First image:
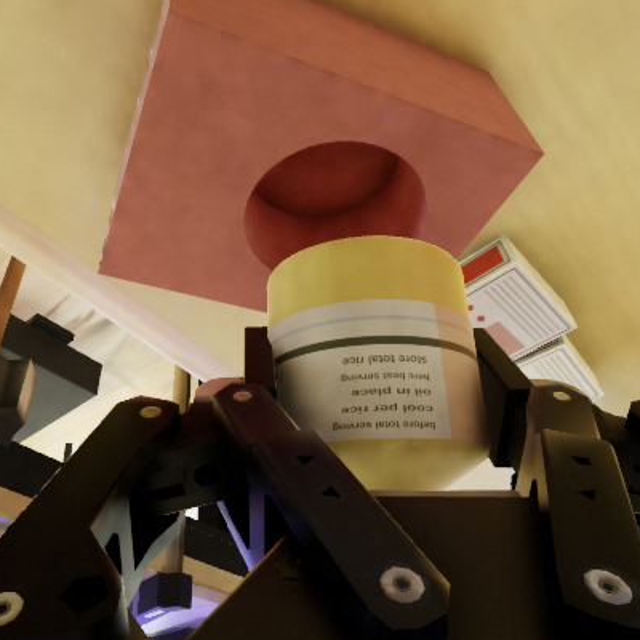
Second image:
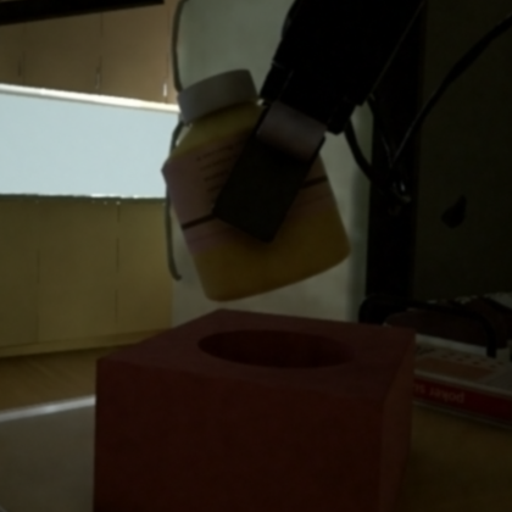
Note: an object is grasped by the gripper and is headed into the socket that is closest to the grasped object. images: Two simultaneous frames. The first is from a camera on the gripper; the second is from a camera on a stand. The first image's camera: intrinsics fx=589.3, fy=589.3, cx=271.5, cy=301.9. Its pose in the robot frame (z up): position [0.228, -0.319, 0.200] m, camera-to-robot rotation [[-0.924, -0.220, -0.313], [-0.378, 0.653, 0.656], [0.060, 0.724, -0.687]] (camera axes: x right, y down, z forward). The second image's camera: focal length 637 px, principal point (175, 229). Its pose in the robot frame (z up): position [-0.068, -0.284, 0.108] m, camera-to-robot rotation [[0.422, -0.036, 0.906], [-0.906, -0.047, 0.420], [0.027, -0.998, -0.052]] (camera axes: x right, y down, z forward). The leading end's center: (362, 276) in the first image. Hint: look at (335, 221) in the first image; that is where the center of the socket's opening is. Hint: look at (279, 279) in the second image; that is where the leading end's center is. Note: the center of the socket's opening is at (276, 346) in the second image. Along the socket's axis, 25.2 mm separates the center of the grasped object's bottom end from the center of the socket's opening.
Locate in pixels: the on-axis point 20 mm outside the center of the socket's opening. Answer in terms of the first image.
(344, 264)
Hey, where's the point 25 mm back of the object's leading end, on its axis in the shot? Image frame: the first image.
(368, 359)
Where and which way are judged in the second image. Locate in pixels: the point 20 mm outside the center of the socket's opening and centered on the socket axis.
(278, 292)
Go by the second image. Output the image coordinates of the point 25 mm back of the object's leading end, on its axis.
(257, 213)
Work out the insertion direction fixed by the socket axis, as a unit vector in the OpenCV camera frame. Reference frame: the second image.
[-0.03, 1.00, 0.05]
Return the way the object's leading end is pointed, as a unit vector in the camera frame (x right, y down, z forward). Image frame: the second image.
[0.32, 0.95, -0.01]
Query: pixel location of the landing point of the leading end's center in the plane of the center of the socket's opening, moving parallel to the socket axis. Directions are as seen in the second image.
(277, 349)
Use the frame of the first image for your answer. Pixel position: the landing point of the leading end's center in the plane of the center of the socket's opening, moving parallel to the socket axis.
(348, 221)
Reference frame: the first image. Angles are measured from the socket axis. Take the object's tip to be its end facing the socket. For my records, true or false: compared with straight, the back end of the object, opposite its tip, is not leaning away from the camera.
False
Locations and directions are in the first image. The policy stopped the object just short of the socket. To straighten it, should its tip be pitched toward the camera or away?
Its tip should be pitched away from the camera.
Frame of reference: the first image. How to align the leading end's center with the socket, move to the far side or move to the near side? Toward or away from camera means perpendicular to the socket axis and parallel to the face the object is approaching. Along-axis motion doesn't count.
Near side
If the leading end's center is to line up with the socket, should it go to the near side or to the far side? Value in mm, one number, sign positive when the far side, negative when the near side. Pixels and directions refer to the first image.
-1
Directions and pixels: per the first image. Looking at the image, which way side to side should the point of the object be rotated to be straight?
Left
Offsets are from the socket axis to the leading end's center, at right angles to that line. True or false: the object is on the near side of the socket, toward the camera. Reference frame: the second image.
True
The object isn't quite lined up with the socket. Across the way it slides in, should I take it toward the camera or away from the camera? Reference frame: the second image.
away
